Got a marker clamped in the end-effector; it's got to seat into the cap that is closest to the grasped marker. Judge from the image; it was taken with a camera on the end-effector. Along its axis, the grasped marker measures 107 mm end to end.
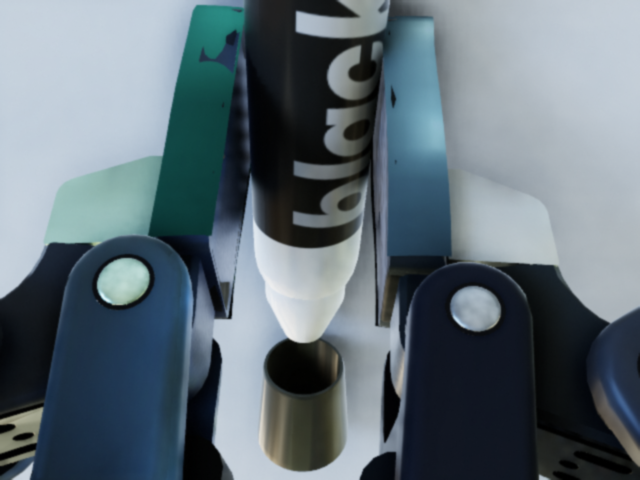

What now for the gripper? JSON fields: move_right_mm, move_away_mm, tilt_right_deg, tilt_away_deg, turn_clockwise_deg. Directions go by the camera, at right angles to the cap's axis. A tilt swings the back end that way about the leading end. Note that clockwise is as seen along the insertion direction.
{"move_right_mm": 0.1, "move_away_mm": -2.2, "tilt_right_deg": -1, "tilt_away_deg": 3, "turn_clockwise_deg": 0}
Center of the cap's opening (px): (303, 364)
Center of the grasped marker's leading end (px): (303, 326)
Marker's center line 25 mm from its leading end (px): (307, 227)
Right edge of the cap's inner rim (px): (340, 364)
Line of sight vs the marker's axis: 41°
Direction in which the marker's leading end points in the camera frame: [-0.04, 0.75, 0.66]
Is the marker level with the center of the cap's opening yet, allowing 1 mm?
No
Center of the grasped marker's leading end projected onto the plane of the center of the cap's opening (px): (303, 356)
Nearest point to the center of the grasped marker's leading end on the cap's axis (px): (304, 335)
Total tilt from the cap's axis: 3°
